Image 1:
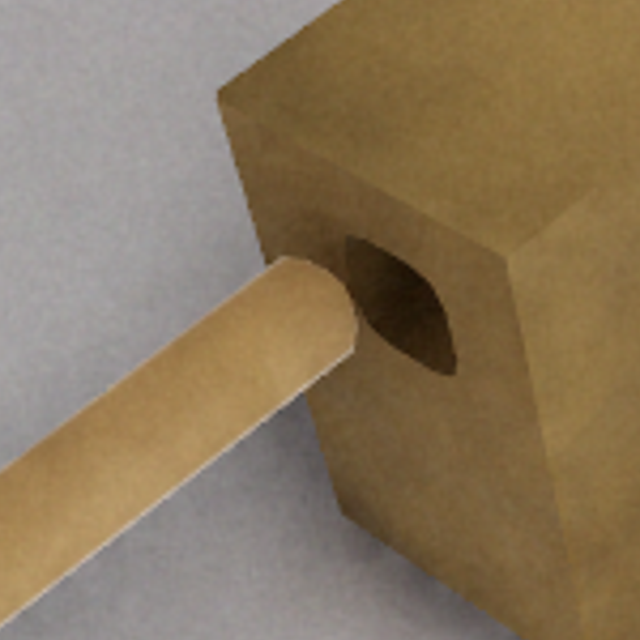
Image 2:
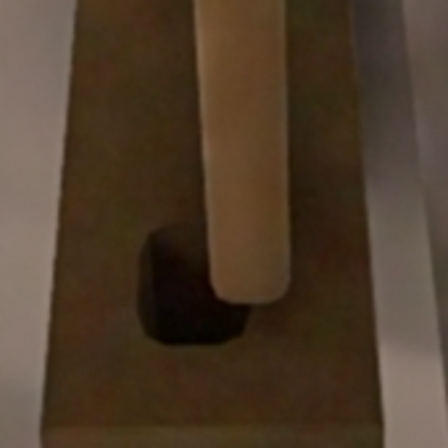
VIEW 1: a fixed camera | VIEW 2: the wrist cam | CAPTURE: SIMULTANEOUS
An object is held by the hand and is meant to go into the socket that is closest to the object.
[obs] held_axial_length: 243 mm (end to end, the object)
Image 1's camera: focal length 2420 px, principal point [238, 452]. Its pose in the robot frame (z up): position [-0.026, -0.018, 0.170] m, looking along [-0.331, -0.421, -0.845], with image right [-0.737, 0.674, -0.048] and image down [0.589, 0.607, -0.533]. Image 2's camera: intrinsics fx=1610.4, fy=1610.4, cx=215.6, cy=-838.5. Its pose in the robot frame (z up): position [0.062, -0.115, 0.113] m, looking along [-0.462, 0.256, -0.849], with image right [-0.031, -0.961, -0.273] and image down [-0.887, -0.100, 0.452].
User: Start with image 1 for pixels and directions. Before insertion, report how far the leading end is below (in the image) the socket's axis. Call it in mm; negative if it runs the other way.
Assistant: -4
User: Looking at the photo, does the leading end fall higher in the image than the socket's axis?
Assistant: Yes
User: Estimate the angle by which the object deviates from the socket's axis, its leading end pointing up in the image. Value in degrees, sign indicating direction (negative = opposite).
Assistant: 0
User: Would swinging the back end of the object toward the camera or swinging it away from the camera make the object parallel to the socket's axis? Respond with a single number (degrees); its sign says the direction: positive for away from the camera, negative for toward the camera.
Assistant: 1
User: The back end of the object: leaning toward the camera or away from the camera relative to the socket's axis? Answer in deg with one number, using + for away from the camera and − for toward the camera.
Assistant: -1
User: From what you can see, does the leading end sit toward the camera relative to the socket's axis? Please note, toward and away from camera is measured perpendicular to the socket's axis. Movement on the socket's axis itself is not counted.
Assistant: No
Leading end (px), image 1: [327, 296]
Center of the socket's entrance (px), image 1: [399, 306]
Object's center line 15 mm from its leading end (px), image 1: [165, 421]
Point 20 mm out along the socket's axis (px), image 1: [181, 480]
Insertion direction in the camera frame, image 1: [0.74, -0.59, 0.33]
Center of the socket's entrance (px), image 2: [194, 282]
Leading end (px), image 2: [250, 266]
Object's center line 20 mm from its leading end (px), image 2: [245, 133]
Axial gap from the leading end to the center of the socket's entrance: 2 mm
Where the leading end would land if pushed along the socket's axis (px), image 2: [250, 279]
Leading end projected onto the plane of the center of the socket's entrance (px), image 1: [350, 278]
